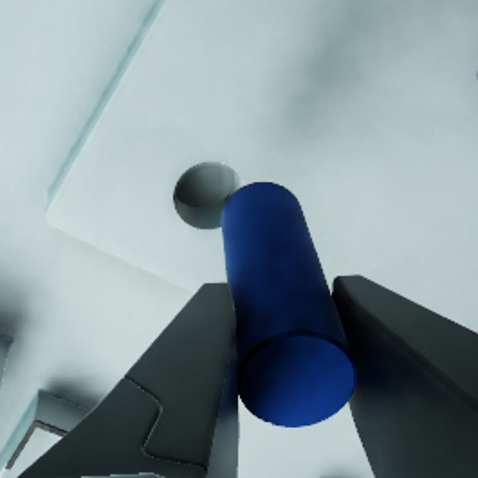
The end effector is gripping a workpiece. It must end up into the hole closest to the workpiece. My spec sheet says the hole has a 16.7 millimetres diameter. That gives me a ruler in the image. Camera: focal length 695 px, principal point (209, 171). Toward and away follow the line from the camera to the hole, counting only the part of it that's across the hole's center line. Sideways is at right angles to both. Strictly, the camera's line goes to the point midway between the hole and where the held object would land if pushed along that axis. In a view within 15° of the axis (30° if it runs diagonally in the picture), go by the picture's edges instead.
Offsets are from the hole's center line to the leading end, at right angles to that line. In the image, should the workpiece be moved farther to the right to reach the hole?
No

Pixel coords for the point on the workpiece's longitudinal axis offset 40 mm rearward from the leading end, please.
(288, 340)

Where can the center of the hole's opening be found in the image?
(209, 196)

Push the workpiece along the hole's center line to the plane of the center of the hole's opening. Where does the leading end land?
(238, 175)

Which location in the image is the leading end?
(261, 217)

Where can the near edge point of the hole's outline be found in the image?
(194, 165)

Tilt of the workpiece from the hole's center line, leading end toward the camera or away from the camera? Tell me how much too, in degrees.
Toward, 1°

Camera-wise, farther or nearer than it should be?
Nearer

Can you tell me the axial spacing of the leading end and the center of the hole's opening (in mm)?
25.3 mm

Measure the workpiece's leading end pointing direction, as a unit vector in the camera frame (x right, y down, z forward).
[-0.03, -0.38, 0.92]

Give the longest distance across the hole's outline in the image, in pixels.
72 px

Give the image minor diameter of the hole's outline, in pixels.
66 px

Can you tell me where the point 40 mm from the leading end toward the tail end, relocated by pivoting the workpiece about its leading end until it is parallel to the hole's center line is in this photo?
(321, 324)

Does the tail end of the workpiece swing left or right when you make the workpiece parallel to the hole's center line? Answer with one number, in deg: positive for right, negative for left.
+8

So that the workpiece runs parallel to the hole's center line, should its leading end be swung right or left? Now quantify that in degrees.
Left, 8°
